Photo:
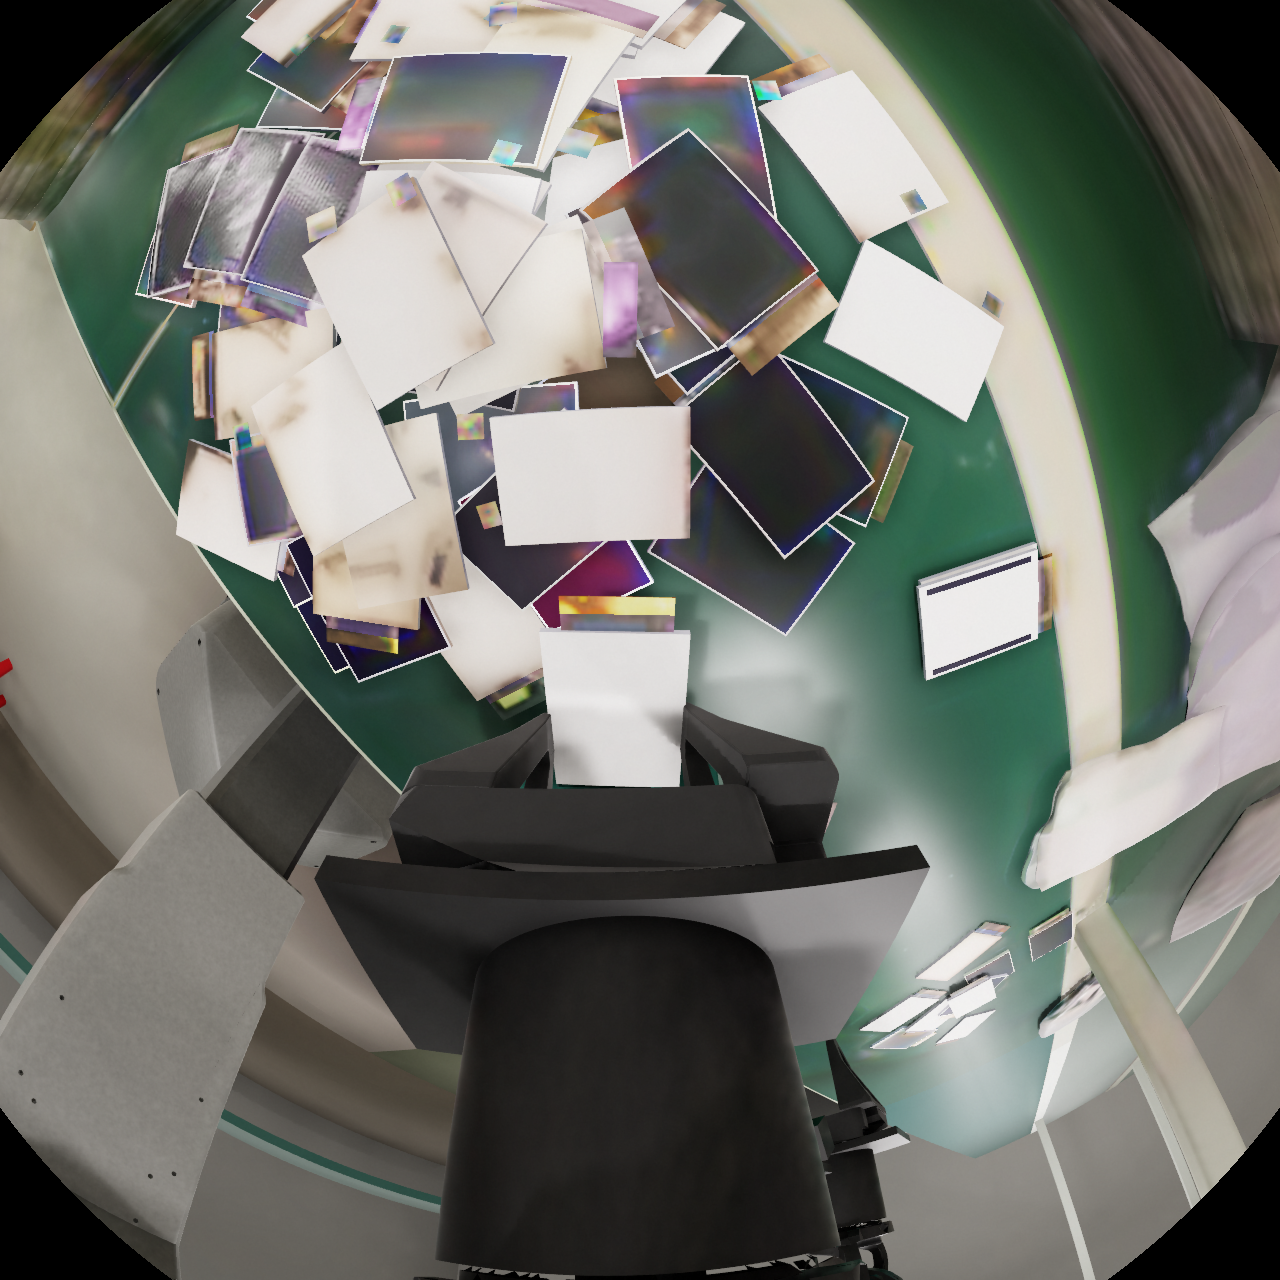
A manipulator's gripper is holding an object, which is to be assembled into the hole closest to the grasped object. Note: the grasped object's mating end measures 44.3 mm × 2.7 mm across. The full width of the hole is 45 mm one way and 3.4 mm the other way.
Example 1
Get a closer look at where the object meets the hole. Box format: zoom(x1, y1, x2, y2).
zoom(470, 560, 790, 880)
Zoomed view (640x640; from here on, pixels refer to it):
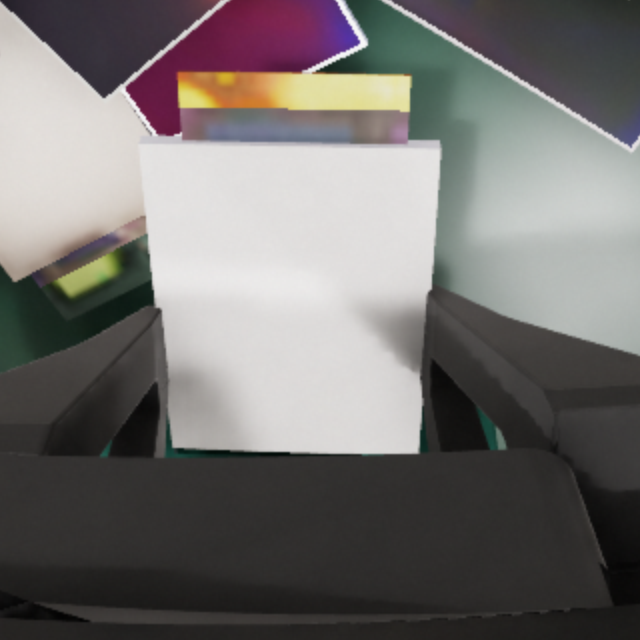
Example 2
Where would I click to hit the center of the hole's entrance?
(295, 447)
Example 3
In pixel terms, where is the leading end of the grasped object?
(295, 447)
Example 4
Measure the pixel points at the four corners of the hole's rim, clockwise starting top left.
(175, 438), (417, 439), (418, 454), (173, 453)
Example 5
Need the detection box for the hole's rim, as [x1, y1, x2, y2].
[173, 438, 418, 454]
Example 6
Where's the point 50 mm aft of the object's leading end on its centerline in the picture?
(292, 218)
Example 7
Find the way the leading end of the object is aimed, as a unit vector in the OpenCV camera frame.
[-0.02, 0.86, 0.52]
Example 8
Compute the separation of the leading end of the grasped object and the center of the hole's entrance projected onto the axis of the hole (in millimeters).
4.1 mm
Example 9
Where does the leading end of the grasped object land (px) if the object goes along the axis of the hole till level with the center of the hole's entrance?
(295, 459)
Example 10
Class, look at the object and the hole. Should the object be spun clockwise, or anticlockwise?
anticlockwise
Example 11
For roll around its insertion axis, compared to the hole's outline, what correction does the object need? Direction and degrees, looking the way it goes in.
Counterclockwise 2°
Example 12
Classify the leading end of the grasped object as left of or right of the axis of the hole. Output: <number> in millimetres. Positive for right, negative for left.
-0.1
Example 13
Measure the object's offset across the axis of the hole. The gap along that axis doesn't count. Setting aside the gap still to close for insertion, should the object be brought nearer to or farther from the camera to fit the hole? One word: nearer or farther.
farther
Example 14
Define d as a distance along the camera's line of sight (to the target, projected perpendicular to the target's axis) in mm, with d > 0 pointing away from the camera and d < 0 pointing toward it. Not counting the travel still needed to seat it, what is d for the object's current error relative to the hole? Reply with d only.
-2.7
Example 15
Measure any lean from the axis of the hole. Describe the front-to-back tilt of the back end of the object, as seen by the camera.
Leaning away from the camera
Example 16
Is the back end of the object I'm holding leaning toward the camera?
No.
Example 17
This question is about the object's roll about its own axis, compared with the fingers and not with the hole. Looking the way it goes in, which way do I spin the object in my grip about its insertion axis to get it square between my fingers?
Counterclockwise
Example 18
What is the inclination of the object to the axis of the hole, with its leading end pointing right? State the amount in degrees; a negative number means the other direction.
-1
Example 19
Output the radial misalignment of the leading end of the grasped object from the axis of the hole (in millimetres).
2.7 mm
